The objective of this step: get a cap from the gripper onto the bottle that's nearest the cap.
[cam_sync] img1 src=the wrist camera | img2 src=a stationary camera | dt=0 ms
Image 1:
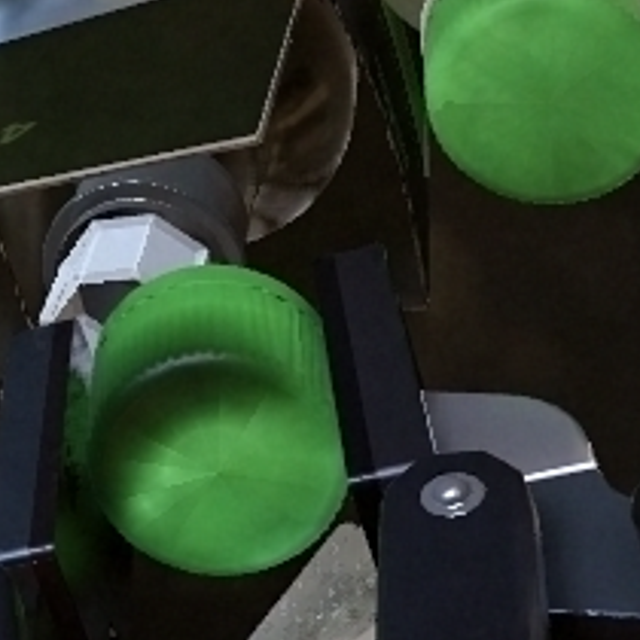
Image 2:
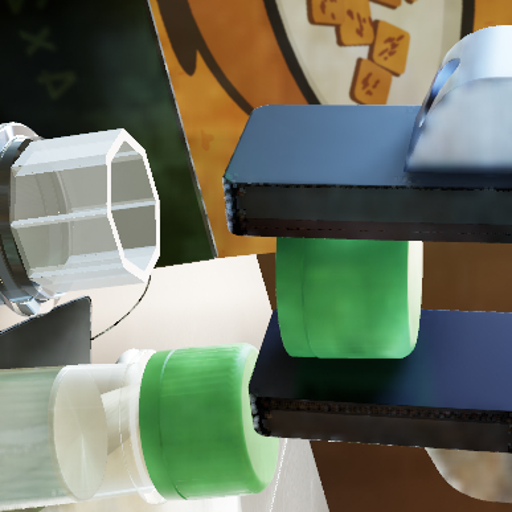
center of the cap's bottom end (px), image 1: (215, 372)
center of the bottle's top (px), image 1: (122, 342)
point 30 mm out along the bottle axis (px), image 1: (71, 506)
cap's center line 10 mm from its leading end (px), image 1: (217, 428)
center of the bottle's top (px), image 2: (135, 206)
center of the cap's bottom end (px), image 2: (292, 263)
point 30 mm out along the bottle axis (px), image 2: (355, 176)
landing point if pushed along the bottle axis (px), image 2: (174, 277)
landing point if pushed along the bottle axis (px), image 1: (233, 285)
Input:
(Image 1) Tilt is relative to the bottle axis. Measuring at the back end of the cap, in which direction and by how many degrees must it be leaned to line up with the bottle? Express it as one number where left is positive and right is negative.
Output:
+8°
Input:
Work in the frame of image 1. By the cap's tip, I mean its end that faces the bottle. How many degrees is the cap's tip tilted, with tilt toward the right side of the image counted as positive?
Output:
-8°
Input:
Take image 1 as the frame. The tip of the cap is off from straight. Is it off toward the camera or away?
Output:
away
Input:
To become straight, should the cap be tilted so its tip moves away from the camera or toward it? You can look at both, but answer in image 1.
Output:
It should be tilted so its tip moves toward the camera.
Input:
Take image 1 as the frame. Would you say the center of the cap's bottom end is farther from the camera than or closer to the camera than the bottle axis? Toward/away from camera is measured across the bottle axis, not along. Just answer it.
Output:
closer
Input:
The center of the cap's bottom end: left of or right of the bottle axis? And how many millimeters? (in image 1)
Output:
10.7 mm right
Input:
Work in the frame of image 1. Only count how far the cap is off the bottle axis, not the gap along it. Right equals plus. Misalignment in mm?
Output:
10.7 mm
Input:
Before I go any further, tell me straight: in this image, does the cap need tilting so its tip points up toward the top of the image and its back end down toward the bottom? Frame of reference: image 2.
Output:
No
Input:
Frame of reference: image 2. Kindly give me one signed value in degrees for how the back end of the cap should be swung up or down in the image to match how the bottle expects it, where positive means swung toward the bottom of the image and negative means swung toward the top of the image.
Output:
-7°
